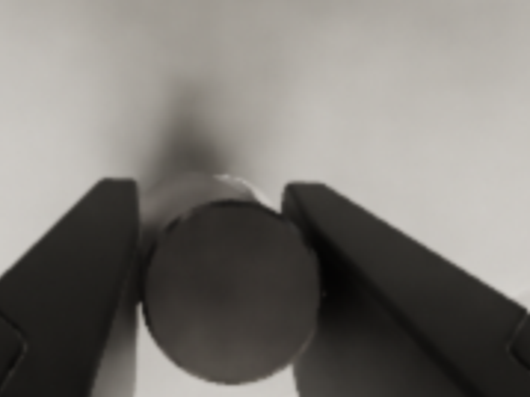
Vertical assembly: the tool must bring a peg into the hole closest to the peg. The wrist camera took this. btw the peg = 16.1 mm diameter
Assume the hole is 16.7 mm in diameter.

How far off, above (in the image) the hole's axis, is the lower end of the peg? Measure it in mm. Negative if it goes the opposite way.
1.2
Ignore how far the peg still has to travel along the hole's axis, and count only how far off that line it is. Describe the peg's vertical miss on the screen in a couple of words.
Too far up
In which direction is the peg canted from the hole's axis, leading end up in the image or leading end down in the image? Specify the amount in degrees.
0.9° down
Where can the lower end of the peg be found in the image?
(190, 230)
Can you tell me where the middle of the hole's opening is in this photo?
(219, 237)
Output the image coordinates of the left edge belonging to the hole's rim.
(157, 236)
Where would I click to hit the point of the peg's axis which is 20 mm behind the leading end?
(203, 249)
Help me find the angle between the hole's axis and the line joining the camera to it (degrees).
10.0
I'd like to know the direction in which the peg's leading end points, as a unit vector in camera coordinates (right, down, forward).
[0.02, 0.04, 1.00]
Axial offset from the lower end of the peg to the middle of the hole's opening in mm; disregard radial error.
Can't tell exactly when looking along the axis: roughly 0 to 7 mm. A side view would help.
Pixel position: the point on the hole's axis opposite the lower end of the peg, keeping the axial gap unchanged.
(221, 239)
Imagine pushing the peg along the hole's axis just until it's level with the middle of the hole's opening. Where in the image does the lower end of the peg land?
(188, 228)
